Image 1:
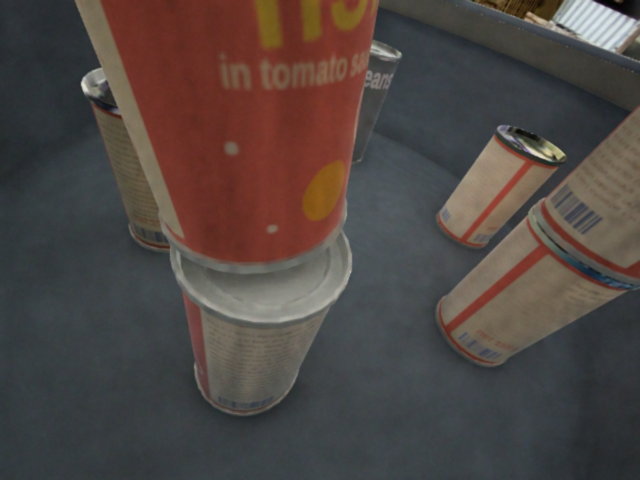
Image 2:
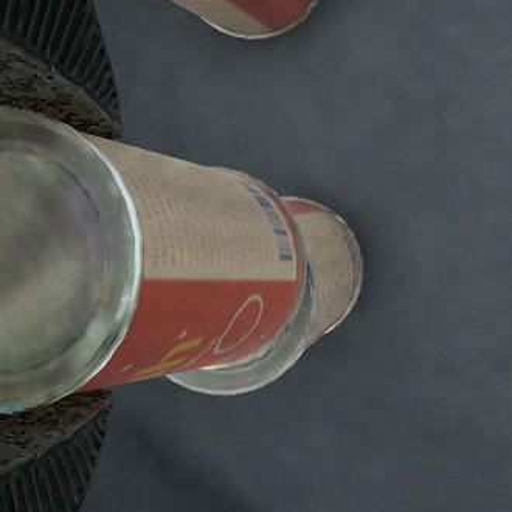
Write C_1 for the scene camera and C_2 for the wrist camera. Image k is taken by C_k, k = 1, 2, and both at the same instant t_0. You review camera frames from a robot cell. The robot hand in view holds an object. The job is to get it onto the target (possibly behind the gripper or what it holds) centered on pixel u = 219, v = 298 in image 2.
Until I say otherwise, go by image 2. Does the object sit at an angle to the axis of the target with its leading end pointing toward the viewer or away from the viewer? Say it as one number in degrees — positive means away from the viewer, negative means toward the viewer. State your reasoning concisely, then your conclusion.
Leading end at (211, 268)
50 mm back along its center line: (109, 264)
If it were straight, that would be at (139, 289)
The difference has a component of 20.3 px away from the viewer
At about 4.83 px/mm, that's 20.3 / 4.83 = 4.2 mm
Its tail end leans asin(4.2 / 50) = 5° that way, so its leading end points toward the viewer
Answer: -5
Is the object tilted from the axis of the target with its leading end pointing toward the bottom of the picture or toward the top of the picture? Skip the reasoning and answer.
down
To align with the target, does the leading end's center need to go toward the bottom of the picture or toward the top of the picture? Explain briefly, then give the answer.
Leading end at (211, 268), target at (219, 298)
Gap along the axis ≈ 6.6 mm
Pushed straight on, it lands at (218, 265)
Its miss has a component of 31.6 px toward the top of the picture
Scale that way ≈ 3.86 px/mm
Offset = 31.6 / 3.86 = 8.2 mm
Answer: down
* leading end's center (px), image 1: (258, 204)
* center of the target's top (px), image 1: (268, 241)
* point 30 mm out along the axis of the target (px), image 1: (283, 147)
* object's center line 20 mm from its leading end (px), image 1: (252, 138)
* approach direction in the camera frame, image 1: [-0.23, 0.67, 0.70]
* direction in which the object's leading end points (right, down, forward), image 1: [-0.08, 0.71, 0.70]
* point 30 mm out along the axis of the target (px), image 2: (182, 314)
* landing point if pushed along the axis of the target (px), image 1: (256, 221)
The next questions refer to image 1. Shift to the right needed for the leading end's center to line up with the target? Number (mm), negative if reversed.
4.2
